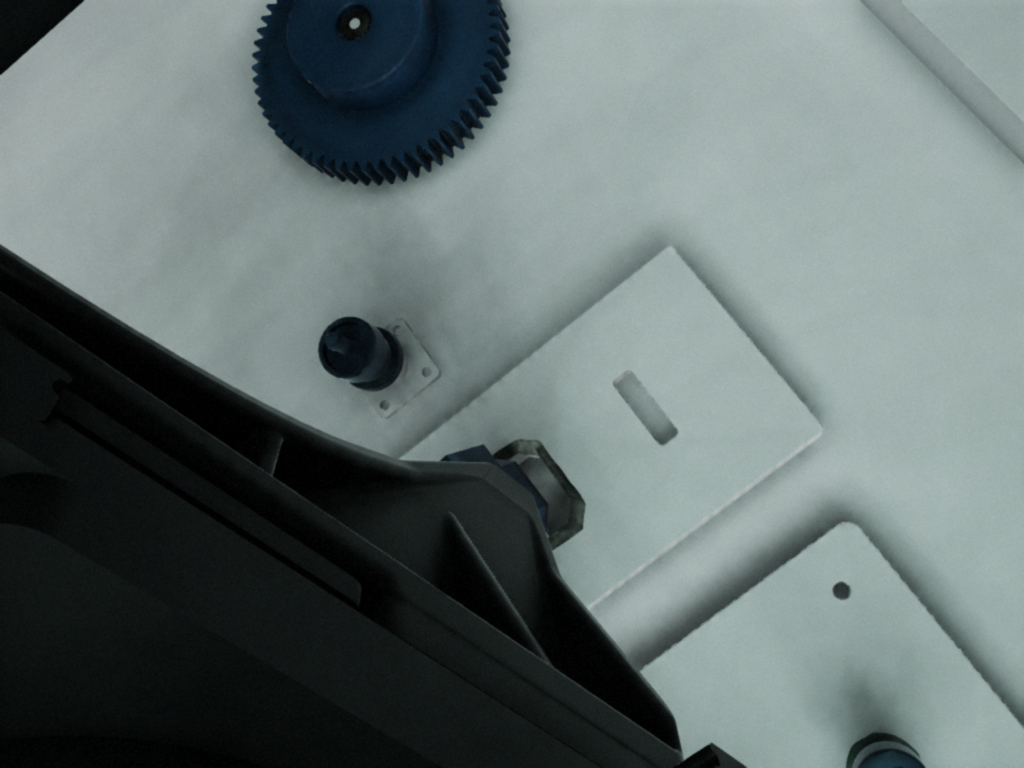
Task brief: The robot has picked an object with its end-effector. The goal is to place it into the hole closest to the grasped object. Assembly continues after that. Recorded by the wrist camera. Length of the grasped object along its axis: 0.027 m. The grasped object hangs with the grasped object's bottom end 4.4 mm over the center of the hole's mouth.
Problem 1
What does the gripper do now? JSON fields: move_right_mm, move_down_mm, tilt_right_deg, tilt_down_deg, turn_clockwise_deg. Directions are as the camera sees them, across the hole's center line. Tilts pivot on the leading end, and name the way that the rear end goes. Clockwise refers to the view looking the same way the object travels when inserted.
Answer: {"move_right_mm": 3.0, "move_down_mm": -1.0, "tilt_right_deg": 9, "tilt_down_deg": -13, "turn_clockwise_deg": 0}
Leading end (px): (516,495)
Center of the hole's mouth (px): (536,491)
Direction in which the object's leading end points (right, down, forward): [0.40, -0.07, 0.91]
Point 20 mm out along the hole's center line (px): (511,485)
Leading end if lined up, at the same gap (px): (531,490)
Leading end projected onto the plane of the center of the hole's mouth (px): (522,496)
